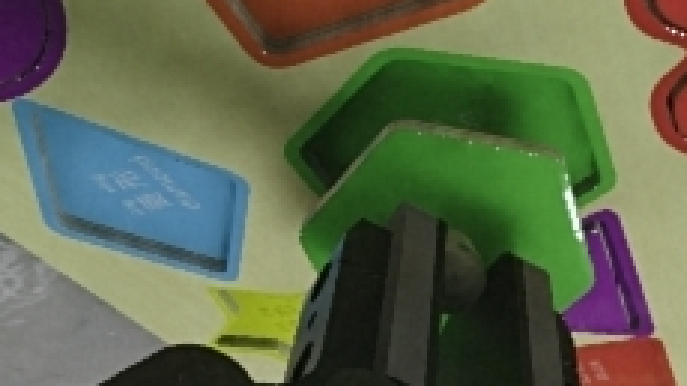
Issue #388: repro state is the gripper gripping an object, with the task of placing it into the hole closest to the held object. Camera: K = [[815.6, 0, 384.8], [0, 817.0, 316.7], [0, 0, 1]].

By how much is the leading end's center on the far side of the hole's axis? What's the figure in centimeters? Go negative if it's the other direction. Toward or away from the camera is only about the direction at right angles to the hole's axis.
0.36
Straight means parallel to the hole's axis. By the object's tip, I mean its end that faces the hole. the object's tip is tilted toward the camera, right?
no
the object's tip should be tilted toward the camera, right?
yes
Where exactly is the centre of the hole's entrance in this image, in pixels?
(451, 168)
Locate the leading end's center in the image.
(448, 247)
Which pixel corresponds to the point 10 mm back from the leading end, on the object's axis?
(448, 284)
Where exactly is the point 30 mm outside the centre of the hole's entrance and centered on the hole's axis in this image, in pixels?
(451, 322)
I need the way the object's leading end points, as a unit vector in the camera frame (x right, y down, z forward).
[0.06, -0.66, 0.75]
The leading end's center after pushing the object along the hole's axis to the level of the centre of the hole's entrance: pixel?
(448, 180)
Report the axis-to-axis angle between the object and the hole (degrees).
21°
